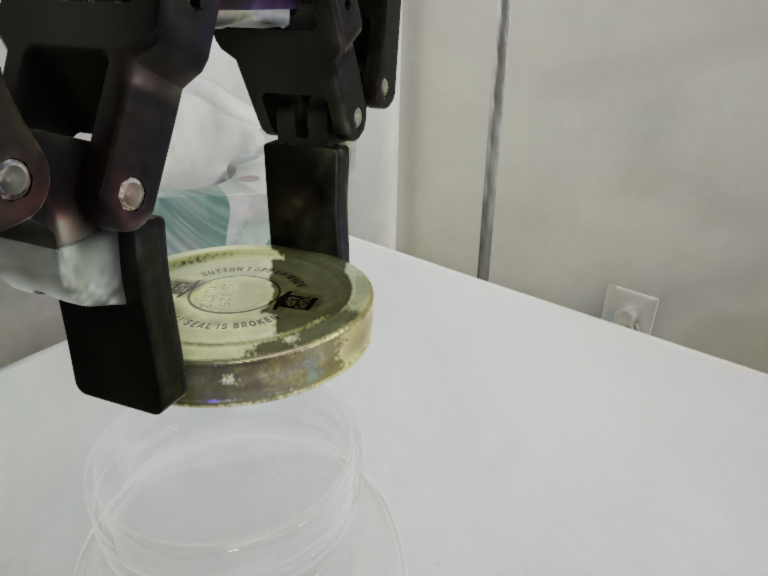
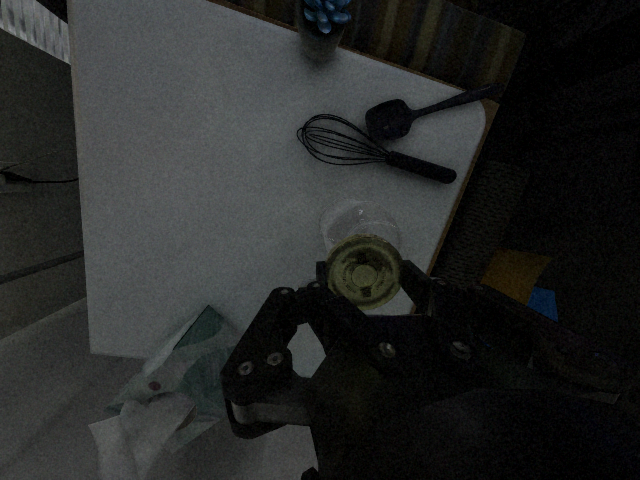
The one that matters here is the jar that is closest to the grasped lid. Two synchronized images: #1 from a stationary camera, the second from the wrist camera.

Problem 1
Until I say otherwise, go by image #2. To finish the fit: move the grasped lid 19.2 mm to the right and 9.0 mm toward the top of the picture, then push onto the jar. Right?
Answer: Not yet. Tilt the grasped lid's back end 4° to the right, pivoting on its leading end. Then make that move, and slide it straight on.
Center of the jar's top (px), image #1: (227, 439)
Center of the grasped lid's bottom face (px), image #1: (239, 330)
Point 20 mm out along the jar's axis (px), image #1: (217, 366)
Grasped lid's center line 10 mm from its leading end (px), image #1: (236, 293)
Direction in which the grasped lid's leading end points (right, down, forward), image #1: [-0.02, 0.91, 0.41]
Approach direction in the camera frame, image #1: [-0.02, 0.88, 0.47]
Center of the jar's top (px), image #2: (377, 253)
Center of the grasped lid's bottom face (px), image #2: (361, 270)
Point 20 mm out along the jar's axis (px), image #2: (386, 261)
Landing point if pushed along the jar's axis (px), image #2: (356, 263)
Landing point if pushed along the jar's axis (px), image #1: (245, 382)
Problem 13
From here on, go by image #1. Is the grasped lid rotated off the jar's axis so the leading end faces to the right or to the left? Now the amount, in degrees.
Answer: Left, 1°
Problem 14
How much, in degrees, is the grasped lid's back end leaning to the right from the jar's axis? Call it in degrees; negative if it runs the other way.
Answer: 1
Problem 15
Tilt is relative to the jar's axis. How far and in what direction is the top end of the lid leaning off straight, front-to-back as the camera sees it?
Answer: 4° away from the camera
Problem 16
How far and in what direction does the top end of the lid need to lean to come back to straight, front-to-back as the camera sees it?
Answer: 4° toward the camera
